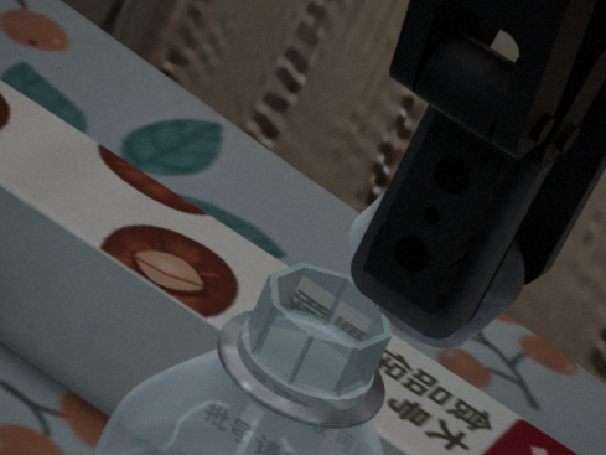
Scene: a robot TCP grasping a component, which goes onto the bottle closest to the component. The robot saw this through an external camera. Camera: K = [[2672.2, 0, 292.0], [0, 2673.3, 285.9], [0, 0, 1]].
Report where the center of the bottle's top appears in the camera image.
[330, 304]
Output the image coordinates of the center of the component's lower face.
[412, 279]
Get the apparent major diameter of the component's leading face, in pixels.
166 px
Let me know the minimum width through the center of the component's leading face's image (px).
89 px
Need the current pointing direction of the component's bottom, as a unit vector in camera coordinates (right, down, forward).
[-0.62, 0.54, 0.57]
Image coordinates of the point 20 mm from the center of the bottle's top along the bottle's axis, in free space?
[371, 216]
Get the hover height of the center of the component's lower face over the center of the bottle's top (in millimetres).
9.5 mm
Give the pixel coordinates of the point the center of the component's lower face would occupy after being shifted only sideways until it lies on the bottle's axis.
[350, 263]
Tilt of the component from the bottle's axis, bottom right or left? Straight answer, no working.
left
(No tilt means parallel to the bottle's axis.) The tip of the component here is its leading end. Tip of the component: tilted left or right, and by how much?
Left by 19.9°
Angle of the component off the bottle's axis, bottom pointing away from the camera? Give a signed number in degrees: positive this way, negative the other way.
+5.1
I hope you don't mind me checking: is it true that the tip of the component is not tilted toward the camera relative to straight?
Yes
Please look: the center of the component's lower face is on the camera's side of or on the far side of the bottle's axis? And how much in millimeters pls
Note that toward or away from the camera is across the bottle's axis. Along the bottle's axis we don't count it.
far side, 4.3 mm
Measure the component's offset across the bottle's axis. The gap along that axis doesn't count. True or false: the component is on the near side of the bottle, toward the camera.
False
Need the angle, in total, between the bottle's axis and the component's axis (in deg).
20.5°
